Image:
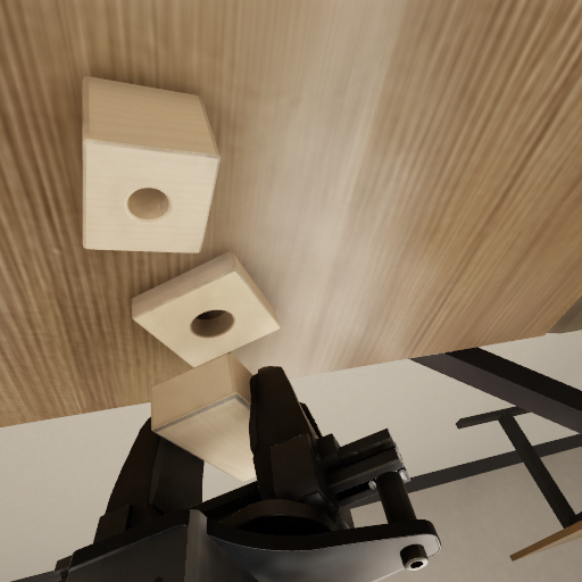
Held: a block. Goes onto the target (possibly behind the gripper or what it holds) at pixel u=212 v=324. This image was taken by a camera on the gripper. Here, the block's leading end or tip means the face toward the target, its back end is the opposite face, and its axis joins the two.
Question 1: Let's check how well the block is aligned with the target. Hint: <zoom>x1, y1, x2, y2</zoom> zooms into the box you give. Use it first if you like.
<zoom>30, 230, 350, 550</zoom>
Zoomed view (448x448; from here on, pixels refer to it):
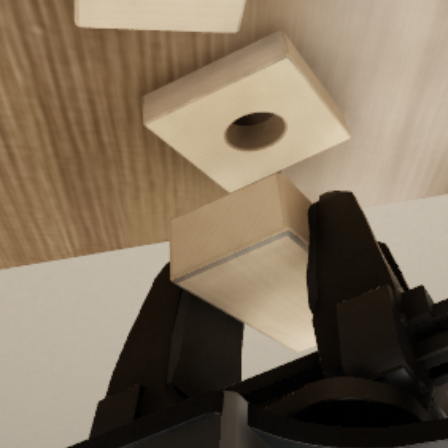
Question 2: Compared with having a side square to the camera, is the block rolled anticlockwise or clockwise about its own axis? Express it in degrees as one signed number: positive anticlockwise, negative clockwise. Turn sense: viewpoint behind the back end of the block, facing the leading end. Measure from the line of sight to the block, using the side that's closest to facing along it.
+22
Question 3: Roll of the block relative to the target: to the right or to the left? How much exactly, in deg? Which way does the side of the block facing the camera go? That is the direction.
Left, 1°
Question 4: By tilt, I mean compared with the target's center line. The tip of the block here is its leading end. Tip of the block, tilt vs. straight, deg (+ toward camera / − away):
-4°
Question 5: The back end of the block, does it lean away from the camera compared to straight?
No
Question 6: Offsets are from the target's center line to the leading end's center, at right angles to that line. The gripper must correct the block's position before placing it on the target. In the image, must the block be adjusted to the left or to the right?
To the left
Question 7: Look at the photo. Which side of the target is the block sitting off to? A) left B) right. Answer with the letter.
B
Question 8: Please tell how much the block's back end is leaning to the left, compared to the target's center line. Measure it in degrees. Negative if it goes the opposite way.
+2
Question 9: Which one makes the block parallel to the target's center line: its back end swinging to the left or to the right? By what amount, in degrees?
Right, 2°
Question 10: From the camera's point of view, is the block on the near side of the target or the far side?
The far side.
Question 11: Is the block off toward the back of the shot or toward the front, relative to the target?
Toward the back
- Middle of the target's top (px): x=256, y=132
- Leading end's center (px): x=284, y=245
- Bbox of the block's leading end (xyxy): [165, 165, 376, 304]
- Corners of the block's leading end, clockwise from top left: x=165, y=218, x=279, y=165, x=376, y=266, x=287, y=304
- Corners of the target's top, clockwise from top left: x=140, y=124, x=289, y=53, x=353, y=138, x=229, y=195
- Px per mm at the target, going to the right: 3.6
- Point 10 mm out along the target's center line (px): x=262, y=160
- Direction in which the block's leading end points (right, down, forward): [-0.24, -0.70, 0.67]
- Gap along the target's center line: 34 mm
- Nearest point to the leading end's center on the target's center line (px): x=279, y=237
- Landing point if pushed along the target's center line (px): x=261, y=141
